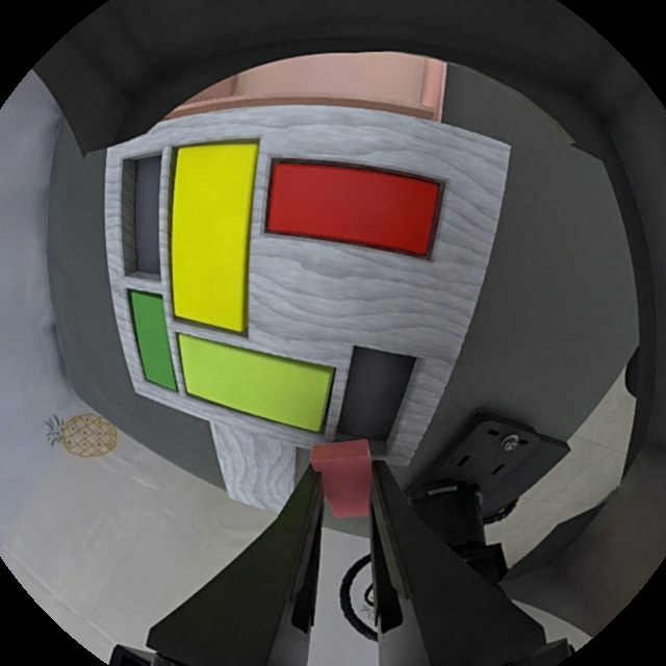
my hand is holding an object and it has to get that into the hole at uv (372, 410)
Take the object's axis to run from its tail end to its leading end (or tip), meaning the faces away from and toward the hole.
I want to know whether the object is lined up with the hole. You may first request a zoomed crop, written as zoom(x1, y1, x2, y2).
zoom(240, 290, 540, 590)
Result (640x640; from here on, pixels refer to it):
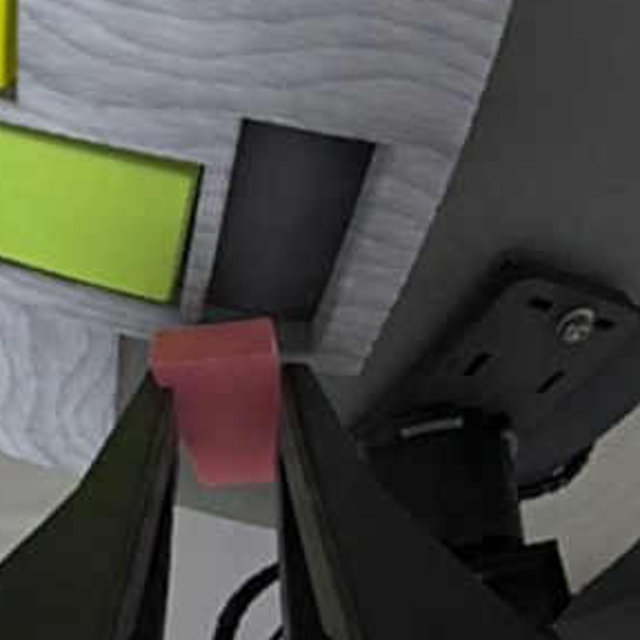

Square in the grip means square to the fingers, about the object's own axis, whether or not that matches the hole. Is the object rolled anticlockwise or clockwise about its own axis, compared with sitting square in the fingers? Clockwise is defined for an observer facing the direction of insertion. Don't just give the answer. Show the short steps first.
Across its leading end, its midline runs from [180, 402] to [284, 392]
Square in the fingers, that would run from [179, 397] to [284, 397]
So it's rolled about 10° anticlockwise
So: anticlockwise

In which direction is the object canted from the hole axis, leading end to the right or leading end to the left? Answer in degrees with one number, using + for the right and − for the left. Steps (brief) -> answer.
Leading end at [231, 398]
10 mm back along its center line: [232, 443]
If it were straight, that would be at [224, 443]
The difference has a component of 7.3 px to the right
At about 5.87 px/mm, that's 7.3 / 5.87 = 1.2 mm
Its tail end leans asin(1.2 / 10) = 7° that way, so its leading end points to the left
So: -7

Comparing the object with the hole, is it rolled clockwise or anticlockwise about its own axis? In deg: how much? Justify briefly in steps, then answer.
Across its leading end, its midline runs from [180, 402] to [284, 392]
Matched to the hole, that would run from [179, 393] to [282, 401]
So it's rolled about 19° anticlockwise
So: anticlockwise, 19°

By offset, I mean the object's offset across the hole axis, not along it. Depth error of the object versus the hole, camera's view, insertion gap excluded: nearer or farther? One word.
farther

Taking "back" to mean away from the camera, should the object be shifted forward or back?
forward

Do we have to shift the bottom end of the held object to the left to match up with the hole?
no

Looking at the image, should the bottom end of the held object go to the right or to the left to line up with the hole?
right

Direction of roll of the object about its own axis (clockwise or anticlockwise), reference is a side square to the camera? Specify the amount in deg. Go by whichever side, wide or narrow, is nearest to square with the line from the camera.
anticlockwise, 9°
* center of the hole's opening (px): [282, 255]
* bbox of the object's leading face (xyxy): [152, 315, 293, 457]
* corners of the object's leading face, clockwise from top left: [152, 328], [271, 315], [293, 448], [202, 457]
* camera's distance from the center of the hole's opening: 9.5 cm
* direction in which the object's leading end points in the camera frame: [0.03, -0.43, 0.90]
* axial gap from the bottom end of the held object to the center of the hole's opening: 7.5 mm
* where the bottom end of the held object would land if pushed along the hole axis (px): [236, 366]
